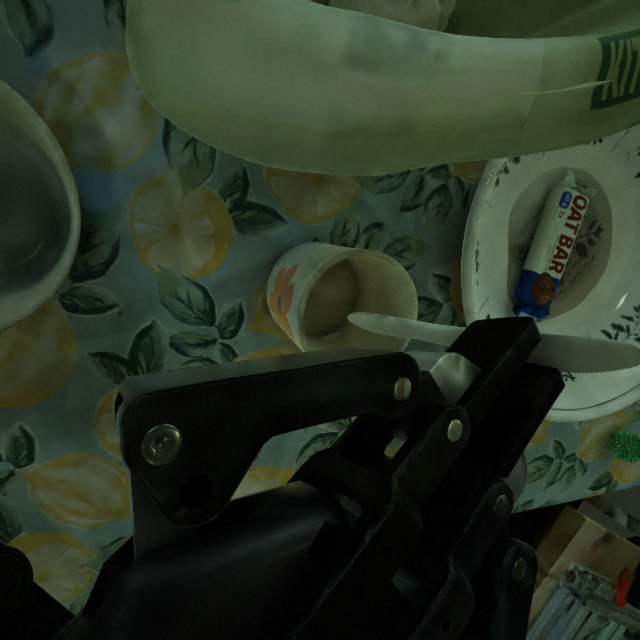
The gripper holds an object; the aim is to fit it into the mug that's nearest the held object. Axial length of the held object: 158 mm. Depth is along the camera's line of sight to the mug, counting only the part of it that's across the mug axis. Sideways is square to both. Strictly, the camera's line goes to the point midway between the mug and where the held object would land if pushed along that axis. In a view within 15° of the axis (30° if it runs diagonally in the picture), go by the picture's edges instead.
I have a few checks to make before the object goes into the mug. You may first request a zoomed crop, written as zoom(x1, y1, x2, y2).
zoom(180, 240, 460, 520)
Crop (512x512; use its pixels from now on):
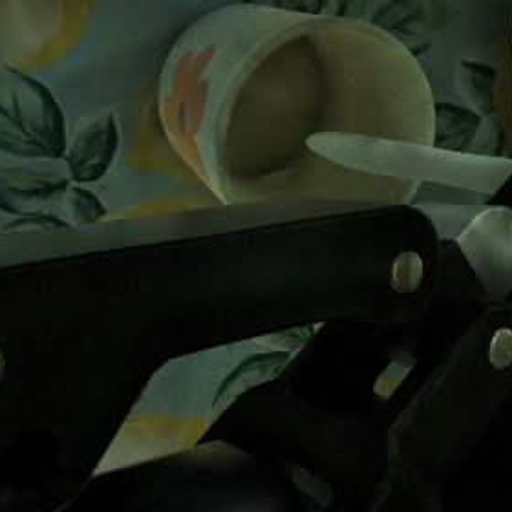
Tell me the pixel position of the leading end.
(308, 143)
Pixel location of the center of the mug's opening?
(331, 140)
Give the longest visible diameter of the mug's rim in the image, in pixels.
222
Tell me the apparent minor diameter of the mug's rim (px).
196
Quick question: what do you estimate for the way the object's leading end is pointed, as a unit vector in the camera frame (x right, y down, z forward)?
[-0.37, -0.07, 0.93]
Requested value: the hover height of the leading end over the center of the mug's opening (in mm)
9.7
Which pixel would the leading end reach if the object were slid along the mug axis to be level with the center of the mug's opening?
(297, 137)
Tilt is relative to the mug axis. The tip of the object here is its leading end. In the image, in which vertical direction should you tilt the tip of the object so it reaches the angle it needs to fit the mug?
Up
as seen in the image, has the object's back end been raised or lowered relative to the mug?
it's been raised.
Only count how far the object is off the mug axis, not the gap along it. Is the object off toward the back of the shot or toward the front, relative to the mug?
Toward the front
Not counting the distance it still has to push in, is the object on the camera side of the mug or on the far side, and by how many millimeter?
On the camera side, 12.0 mm.
